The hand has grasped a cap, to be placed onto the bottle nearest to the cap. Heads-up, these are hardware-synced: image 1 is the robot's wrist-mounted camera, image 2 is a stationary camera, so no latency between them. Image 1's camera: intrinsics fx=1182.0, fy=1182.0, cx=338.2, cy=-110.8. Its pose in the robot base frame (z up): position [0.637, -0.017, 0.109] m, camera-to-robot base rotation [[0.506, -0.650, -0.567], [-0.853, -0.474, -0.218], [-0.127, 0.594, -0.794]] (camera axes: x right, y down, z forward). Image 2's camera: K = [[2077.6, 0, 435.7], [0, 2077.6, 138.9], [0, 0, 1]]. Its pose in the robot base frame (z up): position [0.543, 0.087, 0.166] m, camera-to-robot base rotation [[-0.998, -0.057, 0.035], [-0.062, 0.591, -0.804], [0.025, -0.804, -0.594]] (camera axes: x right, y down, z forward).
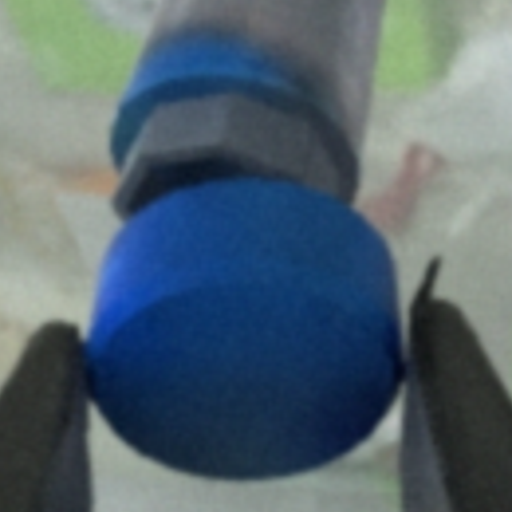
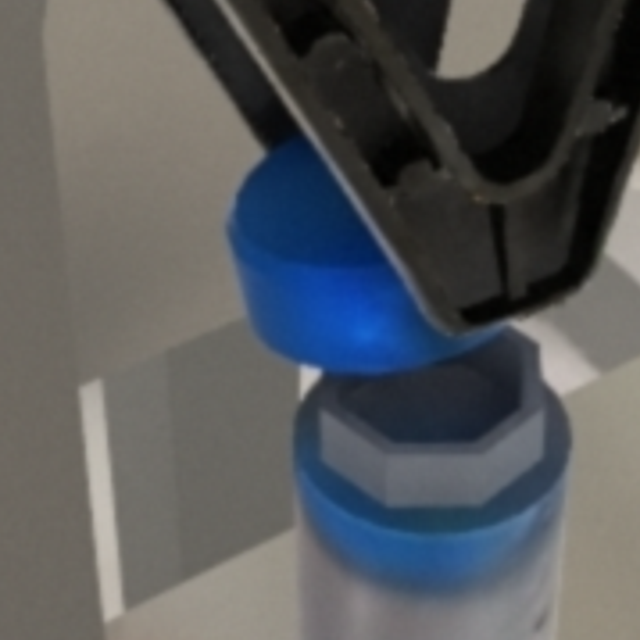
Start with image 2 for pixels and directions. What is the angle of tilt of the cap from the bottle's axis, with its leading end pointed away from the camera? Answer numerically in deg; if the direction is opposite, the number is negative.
-5.0
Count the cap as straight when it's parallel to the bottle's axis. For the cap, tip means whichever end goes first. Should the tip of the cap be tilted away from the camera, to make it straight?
Yes
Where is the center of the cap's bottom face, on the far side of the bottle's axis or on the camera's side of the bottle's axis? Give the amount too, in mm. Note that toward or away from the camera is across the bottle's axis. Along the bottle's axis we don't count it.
3.2 mm to the far side
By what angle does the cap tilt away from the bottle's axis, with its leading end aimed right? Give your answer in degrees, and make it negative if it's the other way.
10.5
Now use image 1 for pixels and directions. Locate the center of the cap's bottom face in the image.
(248, 290)
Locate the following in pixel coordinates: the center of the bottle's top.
(218, 220)
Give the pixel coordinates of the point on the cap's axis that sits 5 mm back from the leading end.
(246, 337)
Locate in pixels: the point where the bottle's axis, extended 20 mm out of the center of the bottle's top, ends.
(167, 424)
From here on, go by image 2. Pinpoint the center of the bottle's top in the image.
(431, 374)
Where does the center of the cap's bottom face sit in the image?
(393, 279)
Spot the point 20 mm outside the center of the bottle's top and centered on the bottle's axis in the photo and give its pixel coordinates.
(437, 193)
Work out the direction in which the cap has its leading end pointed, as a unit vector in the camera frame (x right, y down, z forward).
[0.16, 0.84, 0.51]
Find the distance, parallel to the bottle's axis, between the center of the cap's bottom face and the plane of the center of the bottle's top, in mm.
8.1 mm
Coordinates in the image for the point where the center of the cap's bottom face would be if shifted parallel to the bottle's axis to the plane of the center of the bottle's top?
(392, 348)
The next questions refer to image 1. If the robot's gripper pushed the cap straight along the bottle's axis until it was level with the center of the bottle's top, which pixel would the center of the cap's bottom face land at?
(265, 214)
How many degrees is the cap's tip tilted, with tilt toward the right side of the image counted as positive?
-7.7°
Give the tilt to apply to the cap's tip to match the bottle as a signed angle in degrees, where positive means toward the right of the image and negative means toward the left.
+7.7°
